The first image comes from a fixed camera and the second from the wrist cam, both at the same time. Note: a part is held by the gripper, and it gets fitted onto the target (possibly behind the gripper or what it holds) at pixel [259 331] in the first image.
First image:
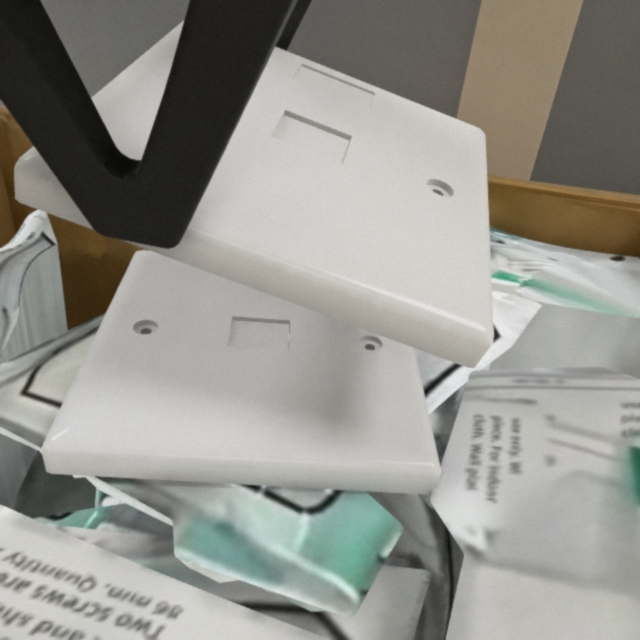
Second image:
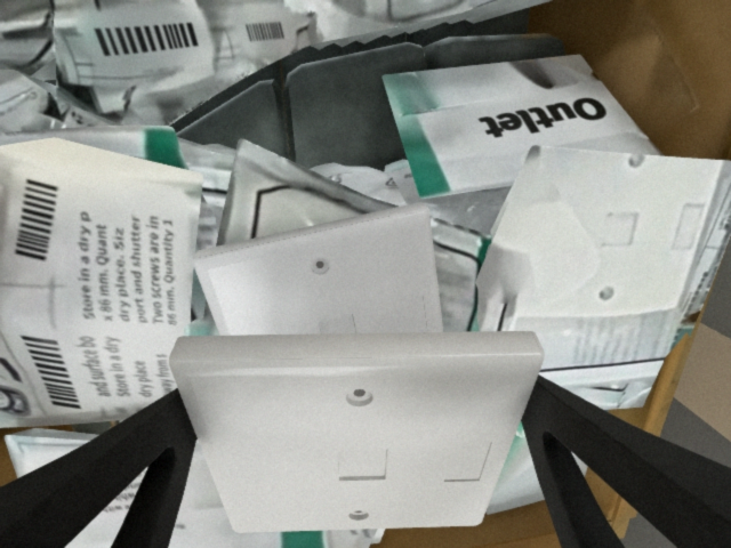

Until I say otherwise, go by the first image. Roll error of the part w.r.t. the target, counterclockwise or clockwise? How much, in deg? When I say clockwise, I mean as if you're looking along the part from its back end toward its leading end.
9.8° clockwise

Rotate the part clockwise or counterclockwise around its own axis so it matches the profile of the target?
counterclockwise

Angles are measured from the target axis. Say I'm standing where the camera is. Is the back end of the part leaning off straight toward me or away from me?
Toward

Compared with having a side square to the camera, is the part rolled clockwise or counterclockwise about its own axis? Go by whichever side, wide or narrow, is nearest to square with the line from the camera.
clockwise

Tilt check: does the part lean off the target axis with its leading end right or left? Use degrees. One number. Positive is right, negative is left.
-12.2

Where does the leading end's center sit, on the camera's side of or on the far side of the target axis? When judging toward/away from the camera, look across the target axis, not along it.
camera's side

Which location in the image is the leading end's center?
[300, 171]

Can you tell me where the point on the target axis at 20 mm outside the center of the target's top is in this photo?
[261, 269]

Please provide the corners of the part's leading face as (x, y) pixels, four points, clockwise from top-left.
[10, 199], [185, 40], [474, 155], [477, 371]

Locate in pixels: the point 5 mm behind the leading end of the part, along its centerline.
[307, 153]

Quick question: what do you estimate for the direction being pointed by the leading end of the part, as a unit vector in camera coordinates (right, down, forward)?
[-0.30, 0.68, 0.67]

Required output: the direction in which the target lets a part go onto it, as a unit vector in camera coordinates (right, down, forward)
[-0.09, 0.82, 0.57]

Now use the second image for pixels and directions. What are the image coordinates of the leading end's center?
[358, 437]

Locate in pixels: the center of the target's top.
[339, 335]

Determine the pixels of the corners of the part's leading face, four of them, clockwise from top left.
[174, 335], [537, 330], [477, 503], [236, 510]

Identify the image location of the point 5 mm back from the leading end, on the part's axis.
[358, 452]

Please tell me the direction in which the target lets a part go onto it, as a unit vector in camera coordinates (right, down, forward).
[-0.16, -0.38, 0.91]

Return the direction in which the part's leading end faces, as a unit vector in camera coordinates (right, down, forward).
[-0.03, -0.59, 0.80]

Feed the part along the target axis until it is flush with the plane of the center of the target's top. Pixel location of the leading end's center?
[341, 352]

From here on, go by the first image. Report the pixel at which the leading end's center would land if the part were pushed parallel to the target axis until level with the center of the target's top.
[288, 335]
